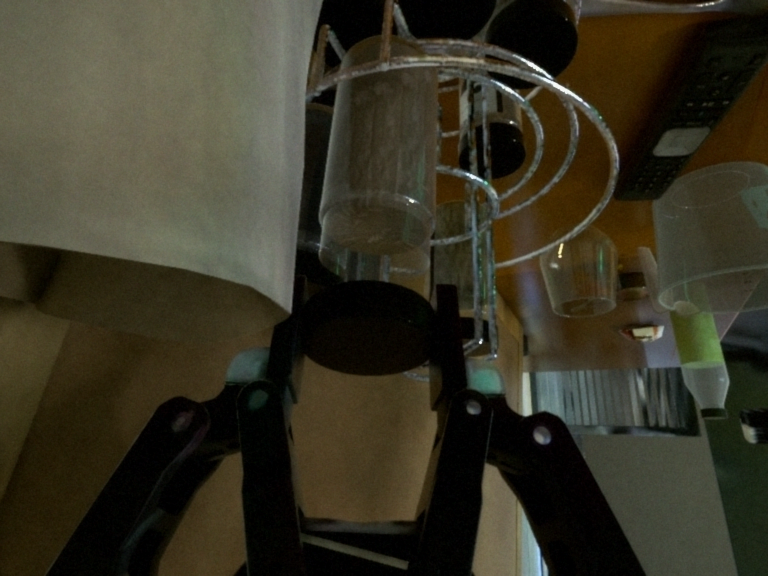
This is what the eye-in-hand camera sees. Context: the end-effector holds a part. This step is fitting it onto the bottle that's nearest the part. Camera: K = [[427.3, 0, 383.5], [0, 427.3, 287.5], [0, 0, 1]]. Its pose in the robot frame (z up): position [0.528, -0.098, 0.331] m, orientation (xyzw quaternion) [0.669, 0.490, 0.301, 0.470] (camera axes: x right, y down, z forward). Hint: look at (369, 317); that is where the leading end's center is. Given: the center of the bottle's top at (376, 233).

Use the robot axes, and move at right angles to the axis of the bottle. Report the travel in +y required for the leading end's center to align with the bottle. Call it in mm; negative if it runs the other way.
2
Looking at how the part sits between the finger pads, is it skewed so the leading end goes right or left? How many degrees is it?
0°
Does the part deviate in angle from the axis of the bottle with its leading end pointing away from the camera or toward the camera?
Away
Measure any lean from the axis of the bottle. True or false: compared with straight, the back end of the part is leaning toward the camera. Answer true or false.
true
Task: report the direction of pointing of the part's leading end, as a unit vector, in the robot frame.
[0.19, -0.11, -0.97]
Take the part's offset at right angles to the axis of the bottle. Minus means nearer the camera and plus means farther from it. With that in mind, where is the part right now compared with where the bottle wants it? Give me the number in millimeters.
+3 mm
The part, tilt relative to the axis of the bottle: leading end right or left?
Left
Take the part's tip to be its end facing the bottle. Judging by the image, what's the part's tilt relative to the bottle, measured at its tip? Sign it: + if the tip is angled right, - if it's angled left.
-2°
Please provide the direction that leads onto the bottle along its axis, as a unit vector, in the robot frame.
[0.00, 0.00, -1.00]
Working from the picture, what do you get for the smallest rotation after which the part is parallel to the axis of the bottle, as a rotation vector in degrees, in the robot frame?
[7, 11, 0]
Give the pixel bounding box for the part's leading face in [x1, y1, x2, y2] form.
[303, 279, 434, 347]
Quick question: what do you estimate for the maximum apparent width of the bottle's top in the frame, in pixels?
101
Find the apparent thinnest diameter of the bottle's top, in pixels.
50
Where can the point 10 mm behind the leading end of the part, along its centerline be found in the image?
(368, 343)
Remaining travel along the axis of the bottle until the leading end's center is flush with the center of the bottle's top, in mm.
32 mm
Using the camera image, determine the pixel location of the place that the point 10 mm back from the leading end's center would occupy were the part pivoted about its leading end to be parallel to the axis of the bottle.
(367, 345)
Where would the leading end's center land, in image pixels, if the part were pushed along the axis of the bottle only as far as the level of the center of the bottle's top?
(375, 237)
